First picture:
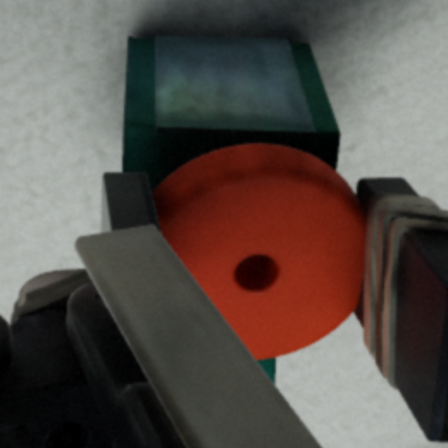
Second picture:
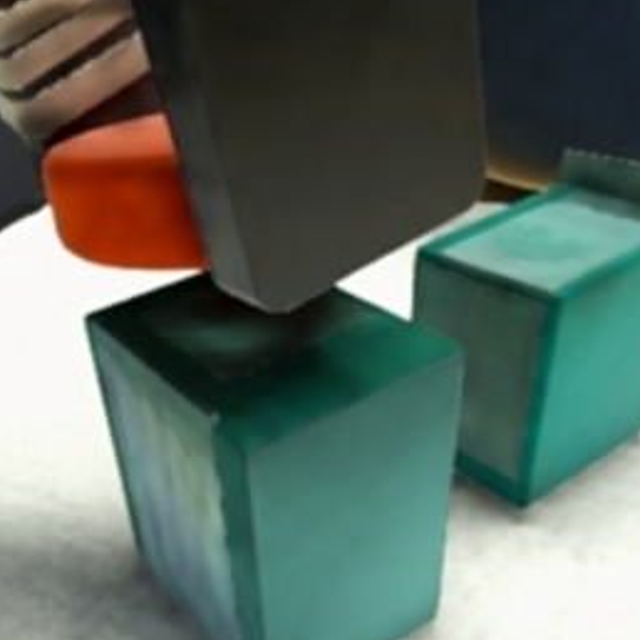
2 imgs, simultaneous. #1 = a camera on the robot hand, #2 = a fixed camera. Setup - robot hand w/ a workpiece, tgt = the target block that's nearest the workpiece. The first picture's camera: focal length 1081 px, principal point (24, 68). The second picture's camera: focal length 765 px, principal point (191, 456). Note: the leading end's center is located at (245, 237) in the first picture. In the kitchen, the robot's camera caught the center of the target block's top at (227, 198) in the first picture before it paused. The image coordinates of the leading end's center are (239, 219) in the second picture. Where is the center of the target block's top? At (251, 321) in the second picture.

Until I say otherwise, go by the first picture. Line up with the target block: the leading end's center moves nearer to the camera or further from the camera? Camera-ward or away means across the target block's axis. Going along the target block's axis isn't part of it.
nearer
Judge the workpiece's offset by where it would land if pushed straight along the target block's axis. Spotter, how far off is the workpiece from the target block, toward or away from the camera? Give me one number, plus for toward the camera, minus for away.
-1.4 mm
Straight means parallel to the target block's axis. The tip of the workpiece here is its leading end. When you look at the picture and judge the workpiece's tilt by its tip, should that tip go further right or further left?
The tip should go further right.
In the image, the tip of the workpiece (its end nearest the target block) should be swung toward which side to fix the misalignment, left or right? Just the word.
right
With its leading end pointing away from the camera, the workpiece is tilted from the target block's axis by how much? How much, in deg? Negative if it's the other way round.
-4
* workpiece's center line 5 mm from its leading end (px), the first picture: (251, 256)
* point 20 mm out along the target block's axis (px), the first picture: (235, 267)
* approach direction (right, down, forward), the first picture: [0.11, -0.41, 0.91]
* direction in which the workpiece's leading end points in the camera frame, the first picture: [-0.01, -0.46, 0.89]
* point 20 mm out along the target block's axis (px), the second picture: (234, 121)
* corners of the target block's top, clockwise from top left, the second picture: (74, 307), (260, 240), (468, 337), (238, 444)
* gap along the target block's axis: 10.1 mm
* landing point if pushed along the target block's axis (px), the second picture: (247, 310)
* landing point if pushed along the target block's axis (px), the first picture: (240, 204)
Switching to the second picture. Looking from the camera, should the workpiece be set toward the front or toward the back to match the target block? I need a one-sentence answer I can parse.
It should be set toward the front.
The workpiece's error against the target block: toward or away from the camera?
Away
